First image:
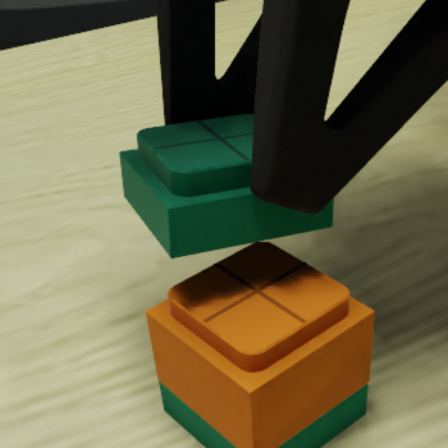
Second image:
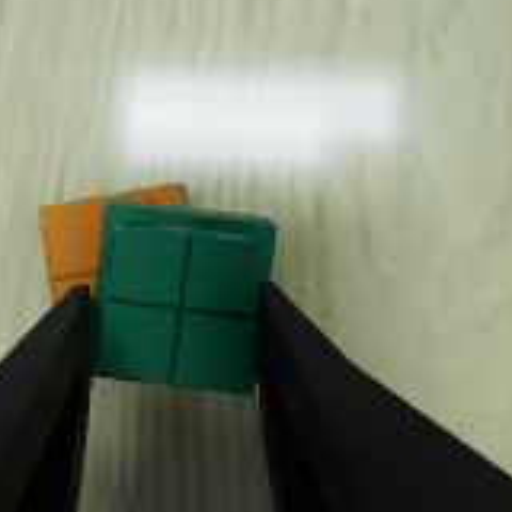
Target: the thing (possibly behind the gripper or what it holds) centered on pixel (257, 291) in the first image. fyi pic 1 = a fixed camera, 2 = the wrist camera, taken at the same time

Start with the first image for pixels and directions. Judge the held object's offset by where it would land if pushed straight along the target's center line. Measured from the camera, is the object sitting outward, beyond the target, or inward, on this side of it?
Outward

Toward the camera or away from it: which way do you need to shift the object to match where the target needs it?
Toward

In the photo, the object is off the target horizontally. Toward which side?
The left side

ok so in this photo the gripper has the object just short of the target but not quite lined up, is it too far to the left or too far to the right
too far to the left

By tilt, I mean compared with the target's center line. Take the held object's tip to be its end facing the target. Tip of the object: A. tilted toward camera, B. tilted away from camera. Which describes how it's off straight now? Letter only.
A

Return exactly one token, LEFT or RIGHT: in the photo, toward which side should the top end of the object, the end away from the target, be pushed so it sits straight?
LEFT

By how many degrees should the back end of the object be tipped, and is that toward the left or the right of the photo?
3°, toward the left.

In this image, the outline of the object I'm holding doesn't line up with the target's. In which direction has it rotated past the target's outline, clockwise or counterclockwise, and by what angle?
Clockwise, 18°.

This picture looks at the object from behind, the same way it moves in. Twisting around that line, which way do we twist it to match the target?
Counterclockwise.

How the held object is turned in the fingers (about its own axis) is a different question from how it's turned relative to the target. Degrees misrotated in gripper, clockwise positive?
+8°

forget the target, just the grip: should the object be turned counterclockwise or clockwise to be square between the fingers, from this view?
counterclockwise

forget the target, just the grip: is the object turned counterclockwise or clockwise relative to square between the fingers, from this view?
clockwise
